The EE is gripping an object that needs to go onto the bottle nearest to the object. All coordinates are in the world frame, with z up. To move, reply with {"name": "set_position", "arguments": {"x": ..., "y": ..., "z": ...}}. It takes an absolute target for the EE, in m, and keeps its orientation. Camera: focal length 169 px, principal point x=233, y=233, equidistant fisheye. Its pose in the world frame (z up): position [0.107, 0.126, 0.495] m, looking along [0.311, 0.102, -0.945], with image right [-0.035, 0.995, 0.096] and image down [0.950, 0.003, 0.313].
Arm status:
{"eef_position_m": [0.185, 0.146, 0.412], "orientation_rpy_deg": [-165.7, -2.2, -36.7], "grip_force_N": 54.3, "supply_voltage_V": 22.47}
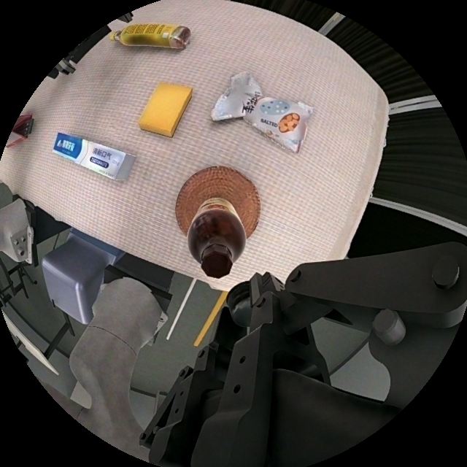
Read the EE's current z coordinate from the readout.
0.412
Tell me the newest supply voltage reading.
22.47 V
